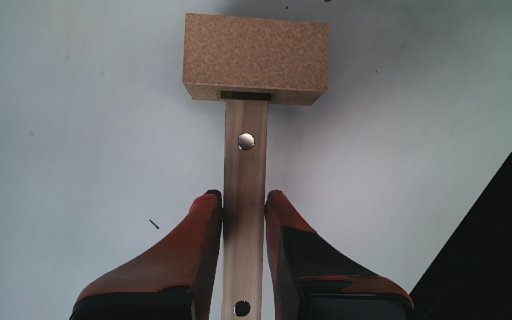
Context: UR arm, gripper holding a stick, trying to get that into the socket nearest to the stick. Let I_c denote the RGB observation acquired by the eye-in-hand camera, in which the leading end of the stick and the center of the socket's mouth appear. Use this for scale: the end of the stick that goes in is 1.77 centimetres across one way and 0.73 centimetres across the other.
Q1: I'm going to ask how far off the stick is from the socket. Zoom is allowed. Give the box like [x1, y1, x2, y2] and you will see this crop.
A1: [150, 20, 370, 240]
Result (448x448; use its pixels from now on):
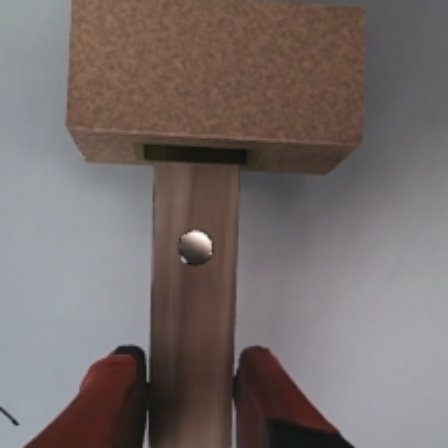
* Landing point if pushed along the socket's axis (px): (196, 159)
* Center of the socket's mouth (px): (197, 155)
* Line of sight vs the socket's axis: 75°
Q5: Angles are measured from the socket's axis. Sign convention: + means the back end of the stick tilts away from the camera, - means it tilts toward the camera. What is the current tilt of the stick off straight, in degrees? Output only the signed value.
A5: +7
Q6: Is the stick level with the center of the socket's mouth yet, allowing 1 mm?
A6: Yes
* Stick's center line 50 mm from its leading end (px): (190, 395)
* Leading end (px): (196, 163)
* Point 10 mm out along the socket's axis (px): (195, 203)
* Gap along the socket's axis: 0.9 mm
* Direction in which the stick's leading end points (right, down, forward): [0.03, -1.00, -0.08]
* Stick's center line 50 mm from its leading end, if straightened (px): (188, 401)
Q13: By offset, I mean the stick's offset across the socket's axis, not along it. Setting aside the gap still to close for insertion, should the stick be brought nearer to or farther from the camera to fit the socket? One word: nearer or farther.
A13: nearer
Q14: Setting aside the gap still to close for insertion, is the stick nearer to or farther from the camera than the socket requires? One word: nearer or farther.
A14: farther
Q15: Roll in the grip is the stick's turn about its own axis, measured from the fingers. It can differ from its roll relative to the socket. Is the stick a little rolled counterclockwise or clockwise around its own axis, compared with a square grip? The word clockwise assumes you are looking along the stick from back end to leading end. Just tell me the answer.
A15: Clockwise
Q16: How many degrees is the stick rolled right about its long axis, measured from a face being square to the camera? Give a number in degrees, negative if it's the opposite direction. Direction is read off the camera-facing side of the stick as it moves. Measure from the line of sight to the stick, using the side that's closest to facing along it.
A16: +8
